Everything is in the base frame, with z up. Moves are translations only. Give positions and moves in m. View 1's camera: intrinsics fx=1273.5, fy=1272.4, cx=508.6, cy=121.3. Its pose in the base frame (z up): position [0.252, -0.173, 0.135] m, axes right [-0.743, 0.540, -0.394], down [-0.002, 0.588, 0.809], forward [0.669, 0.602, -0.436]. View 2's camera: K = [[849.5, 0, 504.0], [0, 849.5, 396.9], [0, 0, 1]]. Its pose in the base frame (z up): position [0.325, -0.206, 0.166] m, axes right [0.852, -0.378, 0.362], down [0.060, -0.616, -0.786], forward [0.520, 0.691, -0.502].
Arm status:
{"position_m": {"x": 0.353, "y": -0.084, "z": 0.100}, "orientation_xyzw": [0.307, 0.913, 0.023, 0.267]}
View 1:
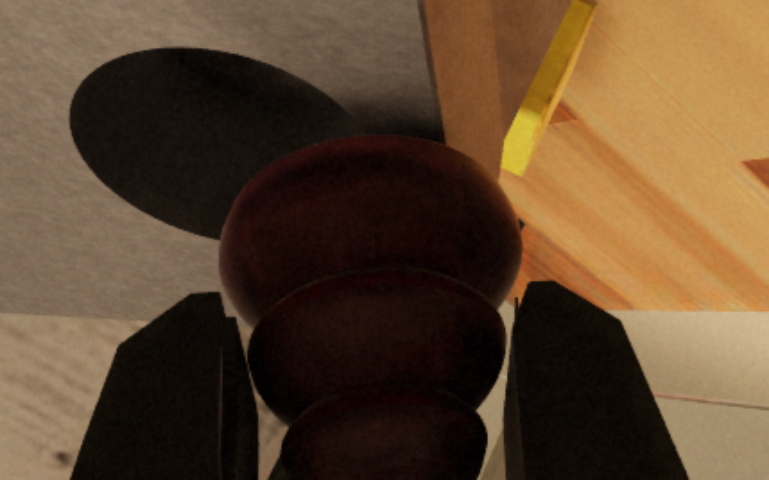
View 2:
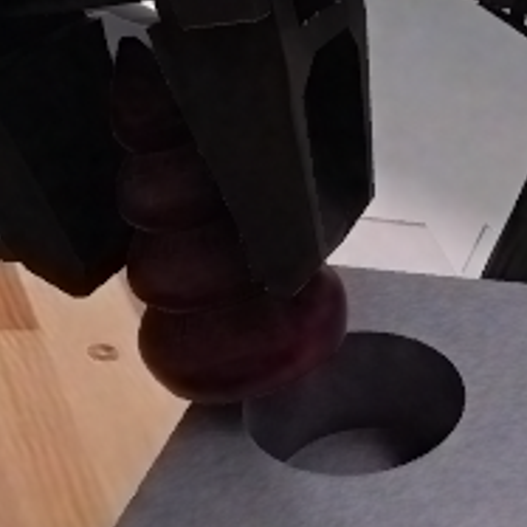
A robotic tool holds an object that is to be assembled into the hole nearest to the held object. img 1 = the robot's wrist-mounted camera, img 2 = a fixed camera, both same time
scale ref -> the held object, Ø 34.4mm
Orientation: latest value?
[0.307, 0.913, 0.023, 0.267]

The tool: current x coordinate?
0.353

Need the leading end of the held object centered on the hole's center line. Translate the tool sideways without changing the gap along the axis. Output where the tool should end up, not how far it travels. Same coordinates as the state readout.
{"x": 0.365, "y": -0.096, "z": 0.105}

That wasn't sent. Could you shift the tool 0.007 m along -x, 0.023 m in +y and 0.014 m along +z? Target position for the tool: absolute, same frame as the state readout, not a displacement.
{"x": 0.346, "y": -0.061, "z": 0.114}
